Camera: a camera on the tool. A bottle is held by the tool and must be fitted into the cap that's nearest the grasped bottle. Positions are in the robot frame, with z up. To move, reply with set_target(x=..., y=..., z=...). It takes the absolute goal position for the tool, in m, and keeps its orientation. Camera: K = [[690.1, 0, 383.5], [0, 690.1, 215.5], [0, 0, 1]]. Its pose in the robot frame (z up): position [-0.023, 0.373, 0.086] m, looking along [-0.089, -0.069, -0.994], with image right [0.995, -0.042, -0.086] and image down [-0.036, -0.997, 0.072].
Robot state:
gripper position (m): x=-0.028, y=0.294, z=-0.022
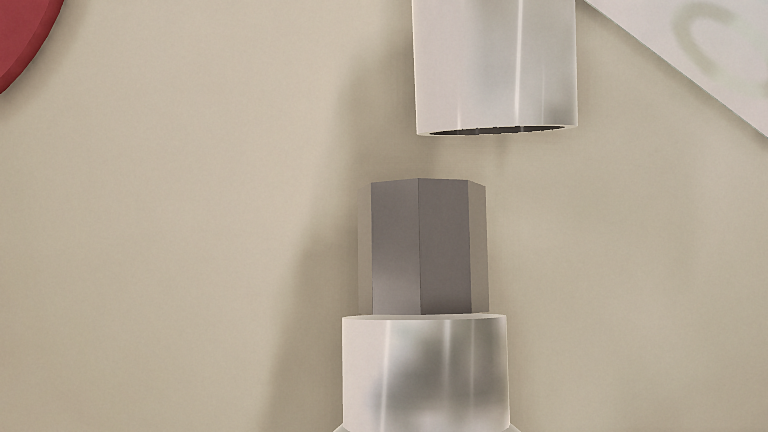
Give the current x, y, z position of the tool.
x=-0.028, y=0.294, z=-0.022
